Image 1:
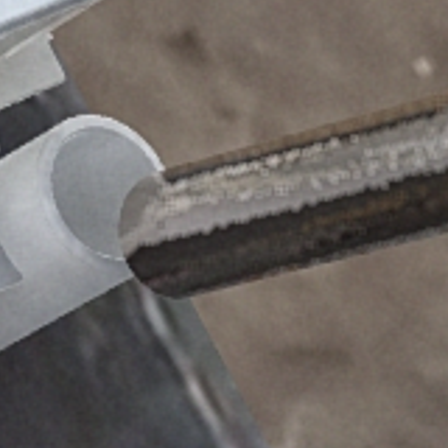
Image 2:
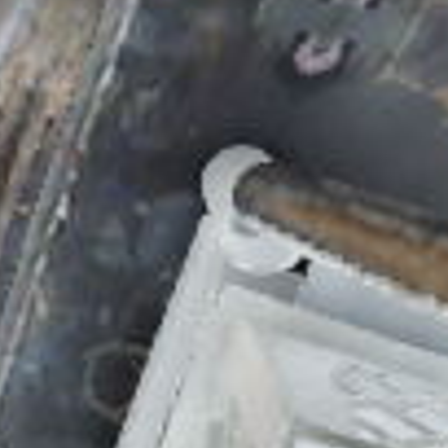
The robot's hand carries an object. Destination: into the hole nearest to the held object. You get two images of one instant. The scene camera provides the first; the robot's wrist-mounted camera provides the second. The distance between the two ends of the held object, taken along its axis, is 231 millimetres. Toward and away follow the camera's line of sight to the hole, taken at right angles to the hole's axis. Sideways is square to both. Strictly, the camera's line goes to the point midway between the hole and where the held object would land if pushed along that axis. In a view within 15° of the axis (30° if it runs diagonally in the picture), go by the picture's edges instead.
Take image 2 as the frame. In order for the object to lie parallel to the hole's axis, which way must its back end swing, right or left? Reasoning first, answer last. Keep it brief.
Leading end at [266, 197]
50 mm back along its center line: [342, 227]
If it were straight, that would be at [298, 253]
The difference has a component of 45.8 px right
At about 5.27 px/mm, that's 45.8 / 5.27 = 8.7 mm
Its back end leans asin(8.7 / 50) = 10° that way, so its leading end points left
Answer: Left
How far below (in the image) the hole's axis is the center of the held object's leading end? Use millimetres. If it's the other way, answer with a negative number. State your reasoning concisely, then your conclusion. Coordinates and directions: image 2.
Leading end at [266, 197], hole at [264, 231]
Gap along the axis ≈ 3.4 mm
Pushed straight in, it lands at [264, 194]
Its miss has a component of 37.5 px up in the image
Scale that way ≈ 4.35 px/mm
Offset = 37.5 / 4.35 = 8.6 mm
Answer: -8.6
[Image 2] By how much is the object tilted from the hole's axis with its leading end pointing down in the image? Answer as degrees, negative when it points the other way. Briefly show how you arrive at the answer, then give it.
Leading end at [266, 197]
50 mm back along its center line: [342, 227]
If it were straight, that would be at [298, 253]
The difference has a component of 22.2 px up in the image
At about 5.16 px/mm, that's 22.2 / 5.16 = 4.3 mm
Its back end leans asin(4.3 / 50) = 5° that way, so its leading end points down in the image
Answer: 5
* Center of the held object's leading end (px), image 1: [173, 234]
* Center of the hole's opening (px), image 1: [108, 192]
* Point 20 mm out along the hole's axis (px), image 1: [205, 136]
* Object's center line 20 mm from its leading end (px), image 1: [266, 209]
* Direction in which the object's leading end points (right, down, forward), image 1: [-0.48, 0.14, 0.86]
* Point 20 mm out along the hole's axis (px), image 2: [276, 253]
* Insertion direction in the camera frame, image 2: [-0.28, -0.11, 0.95]
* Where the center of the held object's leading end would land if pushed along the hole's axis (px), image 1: [157, 243]
